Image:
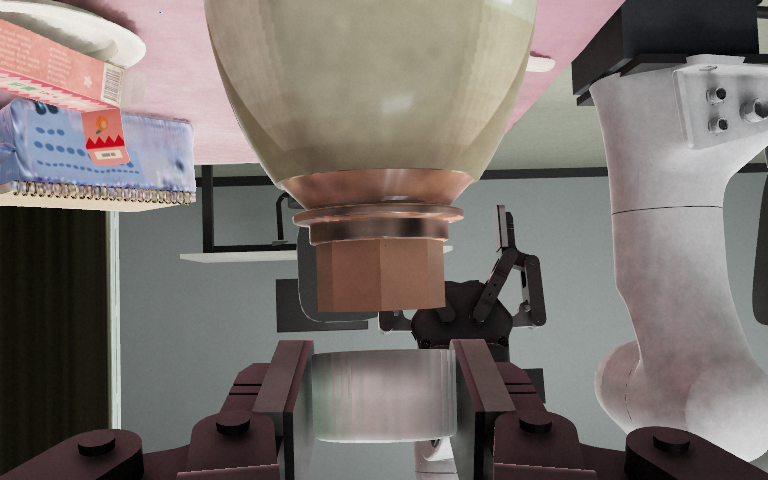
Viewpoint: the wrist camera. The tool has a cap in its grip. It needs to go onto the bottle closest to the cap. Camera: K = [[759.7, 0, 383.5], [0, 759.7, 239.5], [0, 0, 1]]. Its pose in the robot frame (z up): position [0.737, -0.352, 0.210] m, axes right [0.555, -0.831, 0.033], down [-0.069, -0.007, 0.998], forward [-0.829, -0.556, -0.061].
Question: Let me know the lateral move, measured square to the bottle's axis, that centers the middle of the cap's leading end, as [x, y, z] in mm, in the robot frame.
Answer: [8.6, 5.8, 0.0]

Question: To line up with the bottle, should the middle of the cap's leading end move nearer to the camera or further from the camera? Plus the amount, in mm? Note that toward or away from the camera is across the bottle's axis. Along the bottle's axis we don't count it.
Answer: Can't tell exactly from this view: probably between 26.0 mm nearer and 0.0 mm. I'd look again from closer, or from another side.

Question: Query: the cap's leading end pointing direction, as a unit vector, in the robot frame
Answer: [-0.10, -0.08, -0.99]

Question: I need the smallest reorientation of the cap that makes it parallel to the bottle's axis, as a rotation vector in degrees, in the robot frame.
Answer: [4, -6, 0]

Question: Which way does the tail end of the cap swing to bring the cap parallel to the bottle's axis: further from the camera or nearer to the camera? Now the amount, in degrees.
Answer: Further, 7 deg

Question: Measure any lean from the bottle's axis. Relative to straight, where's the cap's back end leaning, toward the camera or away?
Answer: It's leaning toward the camera.

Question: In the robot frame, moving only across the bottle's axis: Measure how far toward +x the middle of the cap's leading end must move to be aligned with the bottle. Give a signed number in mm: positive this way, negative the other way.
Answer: 8.6

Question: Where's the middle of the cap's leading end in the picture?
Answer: [383, 352]

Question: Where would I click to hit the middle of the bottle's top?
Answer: [382, 309]

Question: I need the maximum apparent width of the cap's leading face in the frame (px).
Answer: 145 px

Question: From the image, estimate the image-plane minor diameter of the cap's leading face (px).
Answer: 6 px

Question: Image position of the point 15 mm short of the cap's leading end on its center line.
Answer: [385, 430]

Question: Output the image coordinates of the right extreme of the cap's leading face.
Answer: [456, 350]

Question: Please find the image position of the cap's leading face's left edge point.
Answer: [311, 354]

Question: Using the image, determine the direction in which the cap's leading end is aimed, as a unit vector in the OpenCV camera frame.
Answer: [-0.03, -0.98, 0.19]

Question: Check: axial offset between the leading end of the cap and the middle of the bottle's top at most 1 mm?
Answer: No

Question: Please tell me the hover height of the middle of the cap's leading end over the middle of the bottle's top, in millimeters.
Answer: 8.9 mm

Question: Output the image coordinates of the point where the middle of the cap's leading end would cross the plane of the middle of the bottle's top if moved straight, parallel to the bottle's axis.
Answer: [382, 307]
